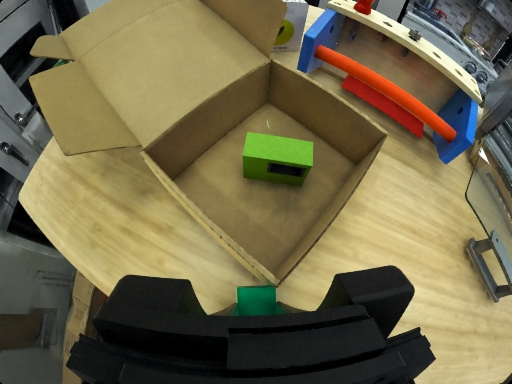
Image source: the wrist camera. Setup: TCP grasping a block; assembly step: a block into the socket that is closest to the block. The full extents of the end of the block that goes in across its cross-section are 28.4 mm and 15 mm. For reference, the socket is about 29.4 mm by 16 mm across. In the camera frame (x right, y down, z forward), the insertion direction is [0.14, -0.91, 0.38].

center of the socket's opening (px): (286, 170)
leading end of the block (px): (255, 286)
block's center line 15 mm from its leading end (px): (255, 305)
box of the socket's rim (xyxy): [269, 163, 303, 176]
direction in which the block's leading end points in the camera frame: [-0.03, -0.95, 0.32]
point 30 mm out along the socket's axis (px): (283, 200)
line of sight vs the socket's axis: 61.1 degrees
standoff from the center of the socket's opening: 105 mm
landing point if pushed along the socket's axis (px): (271, 164)
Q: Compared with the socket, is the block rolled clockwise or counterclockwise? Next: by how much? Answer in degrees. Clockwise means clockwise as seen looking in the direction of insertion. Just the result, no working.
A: 6.3 degrees clockwise
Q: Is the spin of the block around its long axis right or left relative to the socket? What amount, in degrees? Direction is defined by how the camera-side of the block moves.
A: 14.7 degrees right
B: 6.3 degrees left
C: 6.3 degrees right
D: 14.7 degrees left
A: C
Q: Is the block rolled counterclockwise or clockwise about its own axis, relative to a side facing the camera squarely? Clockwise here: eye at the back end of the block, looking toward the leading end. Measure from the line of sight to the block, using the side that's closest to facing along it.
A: clockwise
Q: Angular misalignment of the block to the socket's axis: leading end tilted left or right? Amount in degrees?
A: 9.4 degrees left
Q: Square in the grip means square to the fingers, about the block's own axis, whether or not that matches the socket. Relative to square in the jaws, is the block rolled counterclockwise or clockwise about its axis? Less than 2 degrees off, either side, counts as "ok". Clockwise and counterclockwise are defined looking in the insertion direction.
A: clockwise
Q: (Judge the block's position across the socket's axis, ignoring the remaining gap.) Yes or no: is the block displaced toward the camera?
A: Yes
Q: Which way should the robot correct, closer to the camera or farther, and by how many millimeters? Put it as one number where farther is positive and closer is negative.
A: +8 mm
